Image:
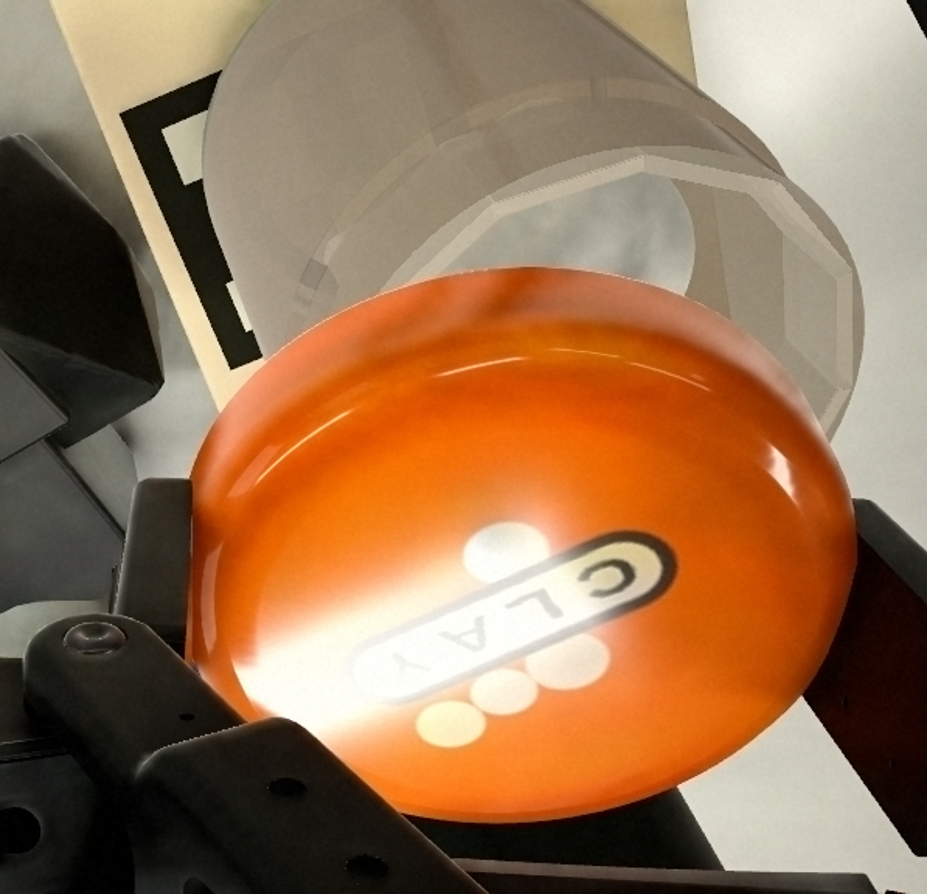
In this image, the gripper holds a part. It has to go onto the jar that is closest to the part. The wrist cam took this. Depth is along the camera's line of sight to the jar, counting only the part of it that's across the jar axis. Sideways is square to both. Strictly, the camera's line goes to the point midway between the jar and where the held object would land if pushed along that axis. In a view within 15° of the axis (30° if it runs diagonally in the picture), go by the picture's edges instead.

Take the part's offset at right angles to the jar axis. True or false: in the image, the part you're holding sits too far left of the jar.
True
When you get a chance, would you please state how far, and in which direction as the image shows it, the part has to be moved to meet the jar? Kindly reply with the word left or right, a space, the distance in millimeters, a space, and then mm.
right 18 mm
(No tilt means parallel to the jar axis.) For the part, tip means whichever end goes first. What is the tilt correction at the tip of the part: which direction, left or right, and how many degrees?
Left, 12°
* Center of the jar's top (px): (598, 412)
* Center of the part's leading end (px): (496, 536)
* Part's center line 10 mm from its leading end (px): (507, 596)
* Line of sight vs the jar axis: 41 degrees
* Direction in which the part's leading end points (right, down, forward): [0.05, -0.61, 0.79]
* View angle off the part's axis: 42 degrees
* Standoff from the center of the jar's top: 1.2 cm
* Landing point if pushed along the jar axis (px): (463, 475)
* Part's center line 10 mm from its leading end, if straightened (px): (526, 591)
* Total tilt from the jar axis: 12 degrees
